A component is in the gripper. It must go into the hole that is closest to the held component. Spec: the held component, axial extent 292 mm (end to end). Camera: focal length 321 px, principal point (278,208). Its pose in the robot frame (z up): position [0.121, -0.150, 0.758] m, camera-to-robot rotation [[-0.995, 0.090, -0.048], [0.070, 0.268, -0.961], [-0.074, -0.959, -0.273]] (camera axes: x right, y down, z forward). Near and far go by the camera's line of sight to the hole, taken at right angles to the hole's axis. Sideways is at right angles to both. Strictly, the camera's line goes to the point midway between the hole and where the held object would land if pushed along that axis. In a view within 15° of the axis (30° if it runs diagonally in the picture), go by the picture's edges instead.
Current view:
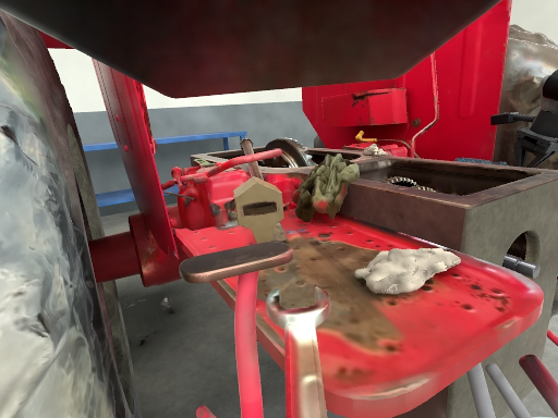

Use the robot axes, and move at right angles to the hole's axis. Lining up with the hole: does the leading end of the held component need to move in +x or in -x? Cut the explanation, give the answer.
-x
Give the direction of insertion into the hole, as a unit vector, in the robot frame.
[0.11, -0.99, 0.00]
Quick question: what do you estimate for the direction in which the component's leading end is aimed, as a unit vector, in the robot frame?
[-0.09, -1.00, 0.03]
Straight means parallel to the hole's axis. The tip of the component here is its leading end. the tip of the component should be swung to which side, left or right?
left
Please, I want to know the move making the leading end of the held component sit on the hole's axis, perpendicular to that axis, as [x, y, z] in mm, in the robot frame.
[-2.4, -0.3, -4.1]
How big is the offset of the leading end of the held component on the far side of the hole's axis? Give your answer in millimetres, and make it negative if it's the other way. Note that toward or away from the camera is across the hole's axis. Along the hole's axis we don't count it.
-4.7
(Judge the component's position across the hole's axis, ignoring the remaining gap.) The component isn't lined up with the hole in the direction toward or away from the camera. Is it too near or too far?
Too near
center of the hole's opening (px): (260,208)
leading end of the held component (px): (297,290)
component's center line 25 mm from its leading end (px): (299,316)
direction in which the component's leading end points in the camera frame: [0.02, -0.30, 0.95]
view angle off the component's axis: 32°
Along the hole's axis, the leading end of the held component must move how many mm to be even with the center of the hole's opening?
Unclear from this far: probably 189 to 228 mm. A closer look would settle it.
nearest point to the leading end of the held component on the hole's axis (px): (301,295)
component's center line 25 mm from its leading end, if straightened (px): (308,314)
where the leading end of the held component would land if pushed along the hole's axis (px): (257,205)
